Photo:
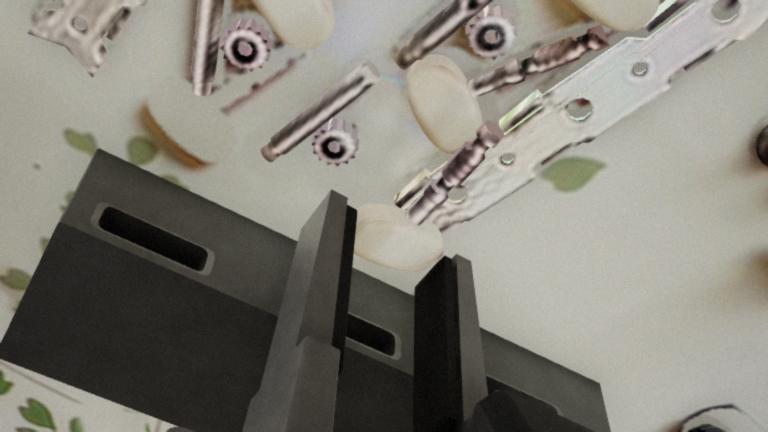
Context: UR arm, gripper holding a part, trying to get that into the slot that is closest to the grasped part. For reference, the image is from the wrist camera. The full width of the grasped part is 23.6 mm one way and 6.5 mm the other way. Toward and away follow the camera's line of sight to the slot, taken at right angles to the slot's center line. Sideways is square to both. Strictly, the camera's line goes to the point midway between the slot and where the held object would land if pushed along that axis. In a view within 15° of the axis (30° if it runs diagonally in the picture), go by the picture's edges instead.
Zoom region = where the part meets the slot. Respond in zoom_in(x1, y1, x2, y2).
zoom_in(130, 0, 520, 390)
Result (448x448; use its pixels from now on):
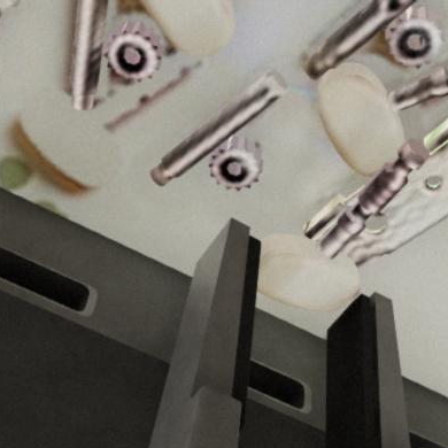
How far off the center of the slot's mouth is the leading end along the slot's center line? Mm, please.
22.3 mm
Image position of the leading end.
[284, 296]
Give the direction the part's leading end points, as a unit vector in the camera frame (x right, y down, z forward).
[-0.56, 0.64, 0.53]
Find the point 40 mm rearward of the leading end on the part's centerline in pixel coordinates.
[411, 155]
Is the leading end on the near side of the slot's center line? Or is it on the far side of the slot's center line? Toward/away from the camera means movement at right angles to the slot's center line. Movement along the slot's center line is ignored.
Near side
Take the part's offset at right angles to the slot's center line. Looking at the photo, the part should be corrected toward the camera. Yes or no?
No
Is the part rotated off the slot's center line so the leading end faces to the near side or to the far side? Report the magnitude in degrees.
Far side, 0.2°
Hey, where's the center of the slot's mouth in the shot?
[253, 374]
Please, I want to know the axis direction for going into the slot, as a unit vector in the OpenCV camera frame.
[-0.52, 0.67, 0.53]
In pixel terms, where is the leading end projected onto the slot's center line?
[309, 306]
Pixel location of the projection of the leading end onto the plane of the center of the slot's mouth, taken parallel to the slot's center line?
[228, 365]
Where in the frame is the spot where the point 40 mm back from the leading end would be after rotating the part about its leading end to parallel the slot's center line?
[402, 147]
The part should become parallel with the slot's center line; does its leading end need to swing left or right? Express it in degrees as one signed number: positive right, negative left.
2.9
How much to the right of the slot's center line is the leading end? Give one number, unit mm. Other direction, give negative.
-5.2
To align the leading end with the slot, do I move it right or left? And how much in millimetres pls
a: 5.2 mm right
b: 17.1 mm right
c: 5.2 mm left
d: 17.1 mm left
a
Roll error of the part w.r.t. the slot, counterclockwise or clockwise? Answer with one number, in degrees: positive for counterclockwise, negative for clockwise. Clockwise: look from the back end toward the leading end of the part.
13.6
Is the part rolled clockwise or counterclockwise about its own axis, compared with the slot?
Counterclockwise
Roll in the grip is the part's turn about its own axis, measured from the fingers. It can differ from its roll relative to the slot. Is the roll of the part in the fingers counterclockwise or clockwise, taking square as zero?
Counterclockwise
